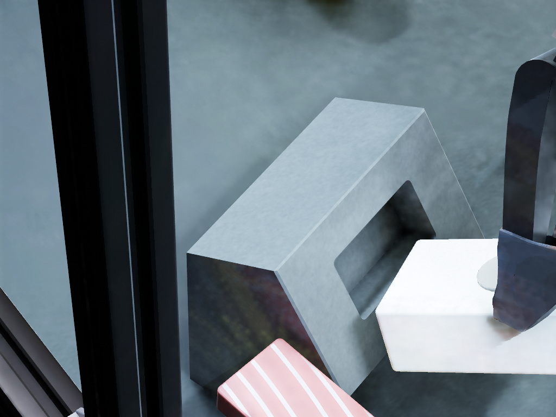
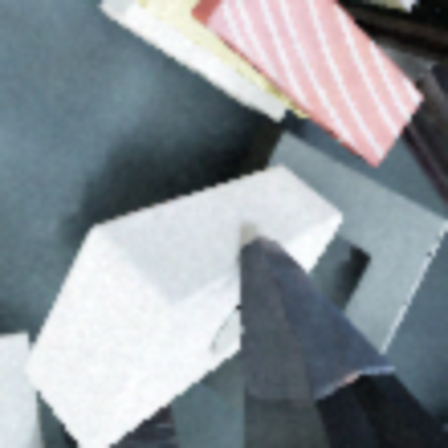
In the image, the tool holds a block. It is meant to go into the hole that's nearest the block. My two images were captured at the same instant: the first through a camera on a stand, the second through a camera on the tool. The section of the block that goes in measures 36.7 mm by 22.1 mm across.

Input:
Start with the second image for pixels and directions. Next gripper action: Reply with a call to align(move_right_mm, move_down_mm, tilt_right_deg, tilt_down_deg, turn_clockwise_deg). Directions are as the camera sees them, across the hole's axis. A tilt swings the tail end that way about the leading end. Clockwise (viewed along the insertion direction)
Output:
align(3.4, 14.3, 15, -13, -8)
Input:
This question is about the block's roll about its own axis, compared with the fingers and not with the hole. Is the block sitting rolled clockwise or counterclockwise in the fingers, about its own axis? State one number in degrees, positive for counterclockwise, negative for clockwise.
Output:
19
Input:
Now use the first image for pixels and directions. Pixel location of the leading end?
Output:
(404, 304)
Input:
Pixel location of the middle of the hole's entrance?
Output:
(386, 249)
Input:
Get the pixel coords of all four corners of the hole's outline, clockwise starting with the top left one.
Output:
(408, 177), (437, 237), (363, 321), (332, 262)
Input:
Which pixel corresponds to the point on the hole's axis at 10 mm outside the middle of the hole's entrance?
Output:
(411, 254)
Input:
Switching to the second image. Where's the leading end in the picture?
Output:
(280, 241)
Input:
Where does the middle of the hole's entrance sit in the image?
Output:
(302, 294)
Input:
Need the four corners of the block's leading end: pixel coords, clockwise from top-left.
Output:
(280, 161), (346, 214), (279, 320), (221, 264)
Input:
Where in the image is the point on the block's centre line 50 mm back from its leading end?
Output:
(163, 304)
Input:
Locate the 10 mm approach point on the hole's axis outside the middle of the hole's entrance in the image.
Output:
(294, 298)
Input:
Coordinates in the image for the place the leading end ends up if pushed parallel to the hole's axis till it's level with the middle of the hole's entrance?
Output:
(289, 240)
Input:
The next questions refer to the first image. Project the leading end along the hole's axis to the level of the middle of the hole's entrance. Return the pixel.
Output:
(378, 299)
